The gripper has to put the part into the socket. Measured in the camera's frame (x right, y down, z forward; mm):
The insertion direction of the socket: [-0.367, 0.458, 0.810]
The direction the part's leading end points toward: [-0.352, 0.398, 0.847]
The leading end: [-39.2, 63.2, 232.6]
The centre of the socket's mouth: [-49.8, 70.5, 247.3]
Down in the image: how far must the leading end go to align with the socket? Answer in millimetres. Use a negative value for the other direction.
-0.8
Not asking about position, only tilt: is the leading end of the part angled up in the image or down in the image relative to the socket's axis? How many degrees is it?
4 degrees up
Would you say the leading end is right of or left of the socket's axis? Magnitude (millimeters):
3.8 mm right
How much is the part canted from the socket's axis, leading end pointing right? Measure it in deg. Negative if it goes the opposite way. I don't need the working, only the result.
1
